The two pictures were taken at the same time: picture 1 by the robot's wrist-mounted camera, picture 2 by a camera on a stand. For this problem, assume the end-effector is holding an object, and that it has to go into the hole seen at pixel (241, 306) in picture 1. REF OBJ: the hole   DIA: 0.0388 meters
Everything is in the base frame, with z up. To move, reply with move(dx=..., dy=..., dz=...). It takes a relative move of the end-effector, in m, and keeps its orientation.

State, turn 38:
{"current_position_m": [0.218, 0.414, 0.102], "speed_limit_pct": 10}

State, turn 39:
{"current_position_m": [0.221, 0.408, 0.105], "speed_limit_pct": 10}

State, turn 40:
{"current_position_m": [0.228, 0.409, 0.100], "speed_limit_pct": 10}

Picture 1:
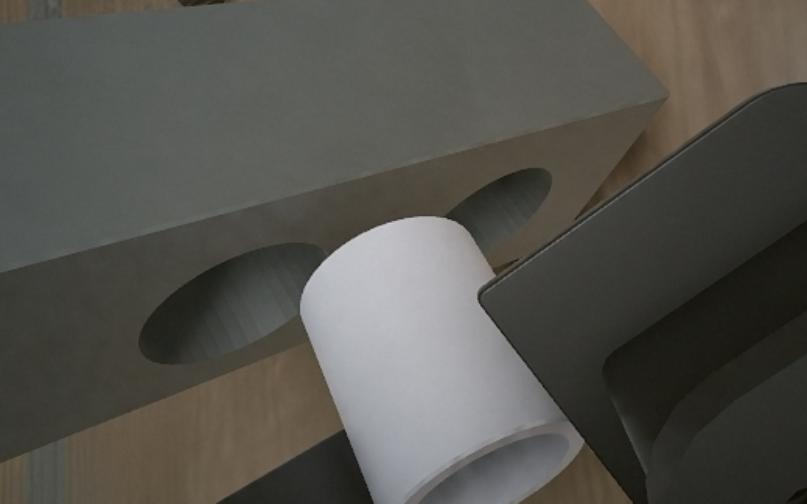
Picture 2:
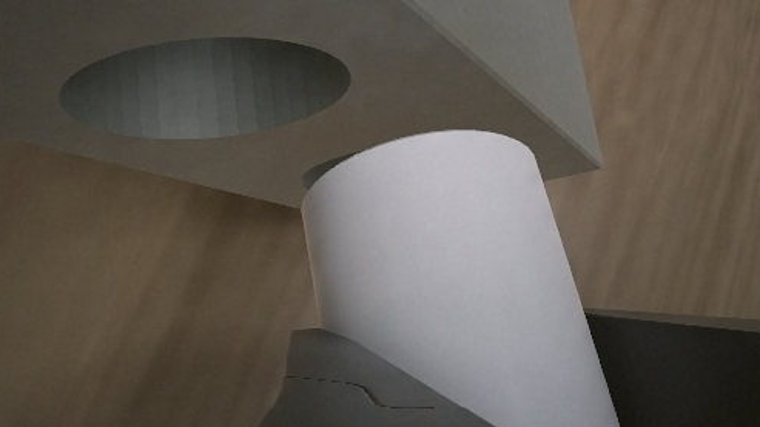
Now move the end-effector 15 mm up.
move(dx=0.000, dy=0.000, dz=0.015)
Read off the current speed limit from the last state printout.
10%
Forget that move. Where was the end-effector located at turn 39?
[0.221, 0.408, 0.105]
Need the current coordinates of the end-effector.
[0.228, 0.409, 0.100]
